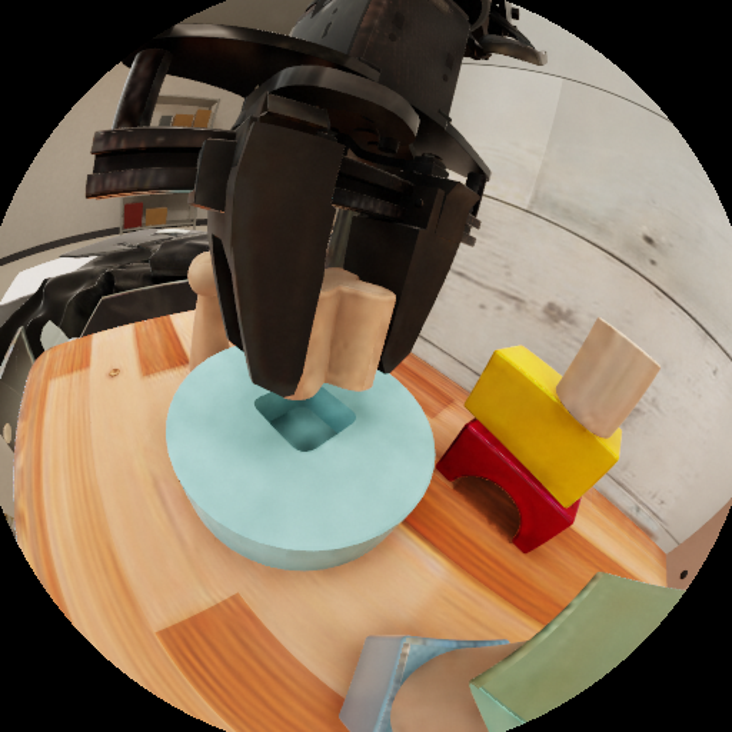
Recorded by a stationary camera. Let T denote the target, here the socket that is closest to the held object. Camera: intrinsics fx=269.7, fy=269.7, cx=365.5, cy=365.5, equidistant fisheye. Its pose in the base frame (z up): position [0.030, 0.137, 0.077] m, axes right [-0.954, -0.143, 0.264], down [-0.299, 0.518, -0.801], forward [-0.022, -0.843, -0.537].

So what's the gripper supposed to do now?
Tilt the held object's tail end 3° right and 4° closer to the camera, pivoting on its bottom. Turn it 23° counterclockwise, as seen from its tail end. Move the held object 2.8 mm farther from the camera. Then slide it straight in.
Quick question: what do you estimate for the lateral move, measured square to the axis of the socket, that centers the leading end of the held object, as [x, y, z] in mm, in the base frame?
[0.8, -2.7, 0.0]
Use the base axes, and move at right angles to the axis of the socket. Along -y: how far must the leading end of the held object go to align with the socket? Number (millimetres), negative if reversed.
2.7
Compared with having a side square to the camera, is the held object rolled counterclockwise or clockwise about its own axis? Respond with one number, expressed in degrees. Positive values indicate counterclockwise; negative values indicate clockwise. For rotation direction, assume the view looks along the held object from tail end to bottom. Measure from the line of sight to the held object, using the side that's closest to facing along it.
24
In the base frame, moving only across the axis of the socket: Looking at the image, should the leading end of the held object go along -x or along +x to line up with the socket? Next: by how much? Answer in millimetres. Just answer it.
+x, 0.8 mm
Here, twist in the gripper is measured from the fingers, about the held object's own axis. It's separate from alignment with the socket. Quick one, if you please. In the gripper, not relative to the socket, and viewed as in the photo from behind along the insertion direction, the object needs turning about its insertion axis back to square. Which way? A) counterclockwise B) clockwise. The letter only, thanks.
A
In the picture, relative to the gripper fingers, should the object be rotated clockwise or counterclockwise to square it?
It should be rotated counterclockwise.
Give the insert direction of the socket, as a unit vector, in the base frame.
[0.00, 0.00, -1.00]
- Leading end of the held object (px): [314, 366]
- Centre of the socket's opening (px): [305, 410]
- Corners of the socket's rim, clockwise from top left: [249, 401], [308, 375], [361, 417], [303, 457]
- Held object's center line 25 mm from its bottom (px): [328, 277]
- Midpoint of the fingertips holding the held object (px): [320, 357]
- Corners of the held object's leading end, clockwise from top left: [259, 347], [337, 342], [378, 388], [281, 403]
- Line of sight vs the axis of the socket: 45°
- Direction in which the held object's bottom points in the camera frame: [-0.21, 0.85, 0.49]
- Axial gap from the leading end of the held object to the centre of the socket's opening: 19.8 mm
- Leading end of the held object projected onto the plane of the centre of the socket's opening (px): [305, 416]
